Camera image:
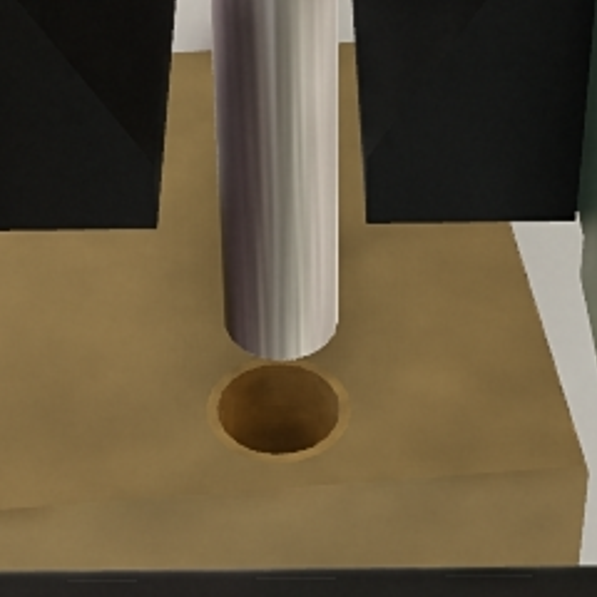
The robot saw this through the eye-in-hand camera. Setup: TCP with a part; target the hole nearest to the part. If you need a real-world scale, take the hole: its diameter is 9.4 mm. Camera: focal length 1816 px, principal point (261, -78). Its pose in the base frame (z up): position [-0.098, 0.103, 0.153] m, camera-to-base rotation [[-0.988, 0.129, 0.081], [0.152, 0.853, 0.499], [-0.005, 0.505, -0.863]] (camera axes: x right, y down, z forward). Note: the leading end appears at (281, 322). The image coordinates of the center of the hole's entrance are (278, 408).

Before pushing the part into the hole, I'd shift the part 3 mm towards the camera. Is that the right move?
No. That move goes the wrong way. Move the part 3 mm away from the camera. Then push it straight in.
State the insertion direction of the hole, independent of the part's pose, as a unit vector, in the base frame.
[0.14, 0.99, 0.00]
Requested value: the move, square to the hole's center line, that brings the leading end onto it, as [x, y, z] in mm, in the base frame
[0.3, 0.0, -3.2]
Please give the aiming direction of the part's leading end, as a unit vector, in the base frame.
[0.13, 0.99, -0.01]
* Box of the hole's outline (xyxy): [217, 364, 340, 454]
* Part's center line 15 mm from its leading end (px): (277, 158)
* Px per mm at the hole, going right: 13.0
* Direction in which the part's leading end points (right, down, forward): [0.02, 0.86, 0.51]
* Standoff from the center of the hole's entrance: 12 mm
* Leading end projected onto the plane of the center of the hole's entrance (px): (282, 438)
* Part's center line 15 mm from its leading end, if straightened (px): (279, 156)
